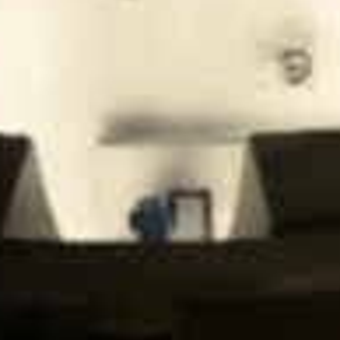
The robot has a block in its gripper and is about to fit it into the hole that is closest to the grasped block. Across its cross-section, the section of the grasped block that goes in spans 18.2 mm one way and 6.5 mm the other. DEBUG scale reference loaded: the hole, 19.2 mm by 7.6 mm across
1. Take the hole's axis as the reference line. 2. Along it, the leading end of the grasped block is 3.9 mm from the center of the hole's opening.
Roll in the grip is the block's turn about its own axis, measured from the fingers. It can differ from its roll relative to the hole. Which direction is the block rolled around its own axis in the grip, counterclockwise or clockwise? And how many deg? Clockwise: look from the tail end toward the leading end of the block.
Counterclockwise, 9°
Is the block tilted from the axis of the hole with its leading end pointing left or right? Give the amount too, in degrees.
Hard to tell from this view: probably between 24° left and 6° right. I'd look again from closer, or from another side.
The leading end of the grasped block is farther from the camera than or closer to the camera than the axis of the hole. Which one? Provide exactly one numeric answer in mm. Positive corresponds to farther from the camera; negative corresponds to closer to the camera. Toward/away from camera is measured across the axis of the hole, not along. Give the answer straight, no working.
-2.5
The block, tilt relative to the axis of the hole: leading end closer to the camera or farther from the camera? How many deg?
Can't tell exactly from this view: somewhere between 17° closer and 16° farther. A closer look or another angle would help.
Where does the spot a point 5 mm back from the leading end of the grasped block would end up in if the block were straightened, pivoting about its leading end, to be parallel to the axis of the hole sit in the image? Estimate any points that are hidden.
[154, 235]
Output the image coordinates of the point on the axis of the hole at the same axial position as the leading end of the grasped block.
[190, 235]
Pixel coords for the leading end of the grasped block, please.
[154, 228]
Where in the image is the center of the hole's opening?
[190, 230]
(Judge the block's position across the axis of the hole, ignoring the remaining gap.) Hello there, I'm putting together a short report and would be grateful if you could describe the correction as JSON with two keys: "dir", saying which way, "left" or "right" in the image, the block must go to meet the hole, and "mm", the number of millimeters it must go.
{"dir": "right", "mm": 9.3}
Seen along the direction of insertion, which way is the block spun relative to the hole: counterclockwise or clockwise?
It's spun counterclockwise.
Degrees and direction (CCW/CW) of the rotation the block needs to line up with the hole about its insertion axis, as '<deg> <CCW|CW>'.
9 CW
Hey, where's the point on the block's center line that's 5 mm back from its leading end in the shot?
[154, 236]
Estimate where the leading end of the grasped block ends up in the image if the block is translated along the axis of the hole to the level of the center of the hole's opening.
[154, 223]
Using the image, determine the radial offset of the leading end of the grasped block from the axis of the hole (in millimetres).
9.6 mm
